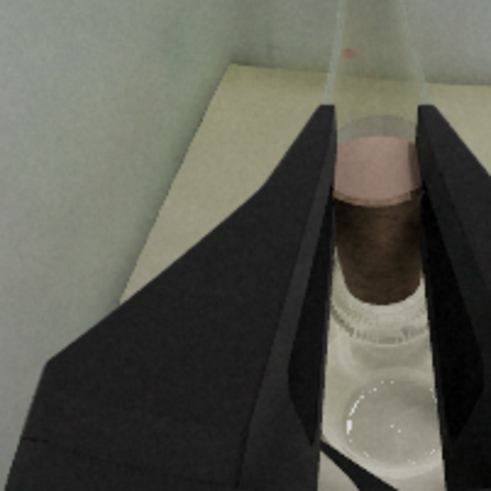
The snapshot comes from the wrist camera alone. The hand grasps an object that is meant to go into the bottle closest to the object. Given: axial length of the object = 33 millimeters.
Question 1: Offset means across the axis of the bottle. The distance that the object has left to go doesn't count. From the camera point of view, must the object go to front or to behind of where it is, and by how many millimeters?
To behind, 5 mm

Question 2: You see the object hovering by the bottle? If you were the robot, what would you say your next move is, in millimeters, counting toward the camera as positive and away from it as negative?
-5 mm

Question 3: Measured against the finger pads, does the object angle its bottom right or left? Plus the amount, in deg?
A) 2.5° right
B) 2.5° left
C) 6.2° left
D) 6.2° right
A

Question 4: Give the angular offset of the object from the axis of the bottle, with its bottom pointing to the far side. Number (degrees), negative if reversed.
-19.8

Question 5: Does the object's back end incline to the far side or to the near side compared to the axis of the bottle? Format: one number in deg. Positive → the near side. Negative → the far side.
-19.8

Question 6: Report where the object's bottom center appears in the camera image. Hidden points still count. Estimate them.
(382, 280)

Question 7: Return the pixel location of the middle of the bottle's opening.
(385, 271)

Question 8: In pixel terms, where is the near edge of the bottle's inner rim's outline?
(388, 313)

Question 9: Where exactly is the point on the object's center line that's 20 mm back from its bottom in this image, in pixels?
(379, 216)

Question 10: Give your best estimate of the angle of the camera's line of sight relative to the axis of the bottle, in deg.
23.5

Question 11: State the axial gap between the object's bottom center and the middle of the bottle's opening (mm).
6

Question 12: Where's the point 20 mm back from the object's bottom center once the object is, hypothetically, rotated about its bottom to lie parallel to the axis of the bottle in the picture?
(379, 243)
